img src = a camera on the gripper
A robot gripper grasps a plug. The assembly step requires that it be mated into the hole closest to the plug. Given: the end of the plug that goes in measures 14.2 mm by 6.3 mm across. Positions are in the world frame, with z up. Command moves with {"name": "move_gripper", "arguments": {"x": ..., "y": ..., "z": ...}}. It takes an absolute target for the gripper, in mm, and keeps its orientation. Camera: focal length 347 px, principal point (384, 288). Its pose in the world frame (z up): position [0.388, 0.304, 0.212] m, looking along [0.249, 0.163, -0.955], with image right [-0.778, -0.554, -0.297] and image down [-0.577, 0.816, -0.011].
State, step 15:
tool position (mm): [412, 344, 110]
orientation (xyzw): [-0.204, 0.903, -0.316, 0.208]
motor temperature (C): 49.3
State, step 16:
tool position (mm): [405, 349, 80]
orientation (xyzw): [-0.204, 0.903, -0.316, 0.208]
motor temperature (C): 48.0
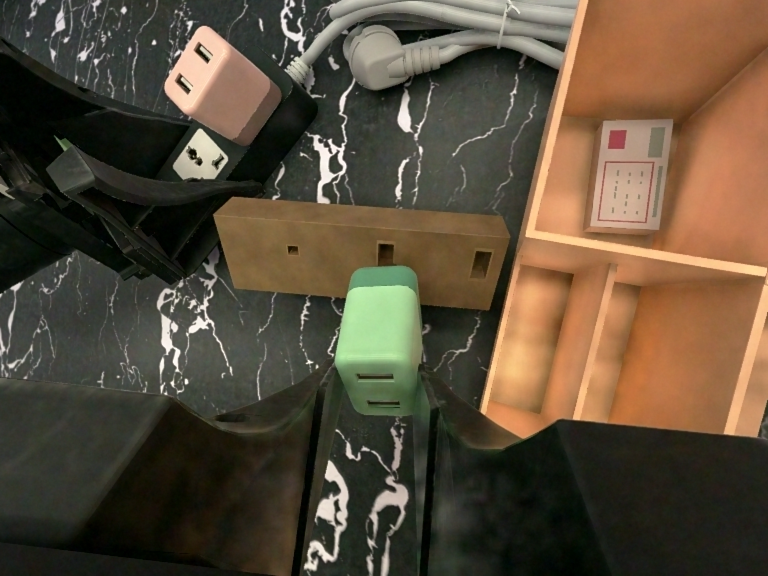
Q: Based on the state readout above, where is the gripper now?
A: [405, 349, 80]
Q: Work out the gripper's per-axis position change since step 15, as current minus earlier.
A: [-7, 5, -30]
